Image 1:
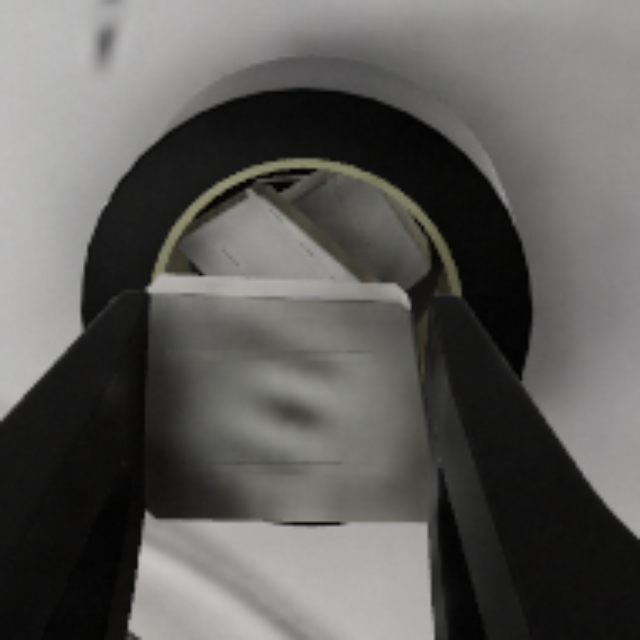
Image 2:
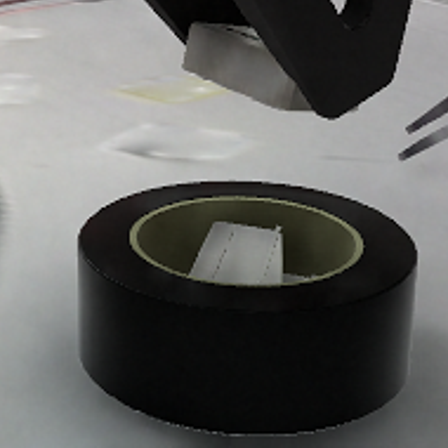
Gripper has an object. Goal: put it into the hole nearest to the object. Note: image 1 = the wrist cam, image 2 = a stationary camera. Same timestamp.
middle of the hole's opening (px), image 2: (245, 237)
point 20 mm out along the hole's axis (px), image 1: (292, 396)
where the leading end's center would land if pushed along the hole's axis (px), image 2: (267, 232)
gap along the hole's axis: 25.0 mm
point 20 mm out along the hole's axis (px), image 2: (248, 125)
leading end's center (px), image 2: (271, 92)
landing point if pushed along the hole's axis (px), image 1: (308, 278)
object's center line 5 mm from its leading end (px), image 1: (290, 395)
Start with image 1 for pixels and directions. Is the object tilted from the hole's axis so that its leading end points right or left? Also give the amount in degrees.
left, 0.3°
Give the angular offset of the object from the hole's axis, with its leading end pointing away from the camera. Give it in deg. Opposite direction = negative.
+12.2
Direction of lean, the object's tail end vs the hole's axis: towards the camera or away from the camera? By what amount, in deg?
towards, 12.2°
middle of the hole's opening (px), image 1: (305, 312)
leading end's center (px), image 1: (292, 380)
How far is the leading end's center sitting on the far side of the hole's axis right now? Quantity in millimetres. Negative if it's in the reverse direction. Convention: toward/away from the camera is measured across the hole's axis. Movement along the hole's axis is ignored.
-4.5
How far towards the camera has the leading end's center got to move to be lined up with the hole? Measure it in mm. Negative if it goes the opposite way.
-4.5
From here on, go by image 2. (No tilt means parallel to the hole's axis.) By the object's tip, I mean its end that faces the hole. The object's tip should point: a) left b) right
b
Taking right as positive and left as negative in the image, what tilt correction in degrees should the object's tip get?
10.4°
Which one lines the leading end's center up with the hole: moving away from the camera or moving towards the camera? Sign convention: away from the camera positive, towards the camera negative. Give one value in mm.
-2.6
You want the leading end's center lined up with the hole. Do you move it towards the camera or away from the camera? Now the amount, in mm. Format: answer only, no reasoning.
towards, 2.6 mm
